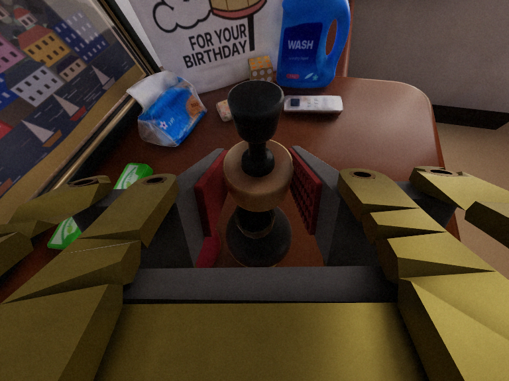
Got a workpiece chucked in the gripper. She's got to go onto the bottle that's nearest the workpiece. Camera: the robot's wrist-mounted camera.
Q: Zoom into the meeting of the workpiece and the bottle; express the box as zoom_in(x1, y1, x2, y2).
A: zoom_in(140, 60, 370, 290)
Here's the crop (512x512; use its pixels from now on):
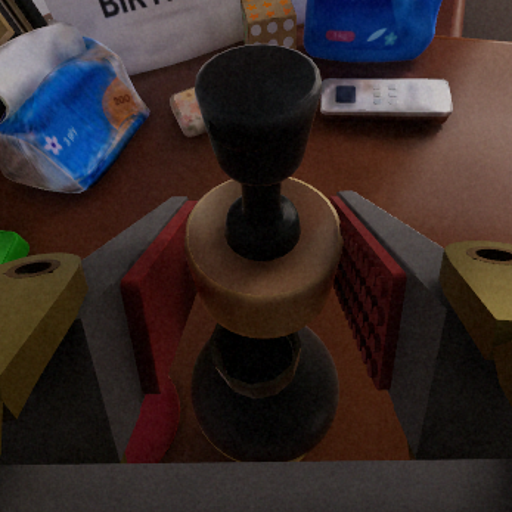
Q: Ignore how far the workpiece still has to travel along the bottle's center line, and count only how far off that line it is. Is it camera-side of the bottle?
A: No.
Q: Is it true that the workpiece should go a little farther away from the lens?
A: No
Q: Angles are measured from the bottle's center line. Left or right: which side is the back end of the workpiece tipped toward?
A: Right
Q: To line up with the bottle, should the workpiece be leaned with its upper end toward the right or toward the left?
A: Its upper end should be leaned toward the left.
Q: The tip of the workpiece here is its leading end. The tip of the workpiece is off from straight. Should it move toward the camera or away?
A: away
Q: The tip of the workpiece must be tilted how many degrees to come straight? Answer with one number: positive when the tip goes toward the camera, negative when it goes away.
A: -2°
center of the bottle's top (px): [254, 342]
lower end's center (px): [264, 278]
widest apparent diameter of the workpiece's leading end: 132 px
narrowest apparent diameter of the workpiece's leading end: 114 px
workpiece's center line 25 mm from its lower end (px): [262, 221]
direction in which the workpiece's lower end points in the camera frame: [0.04, 0.48, 0.87]
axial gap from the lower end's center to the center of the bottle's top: 31.7 mm
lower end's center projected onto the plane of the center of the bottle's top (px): [268, 320]
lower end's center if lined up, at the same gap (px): [246, 305]
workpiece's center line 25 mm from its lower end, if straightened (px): [258, 225]
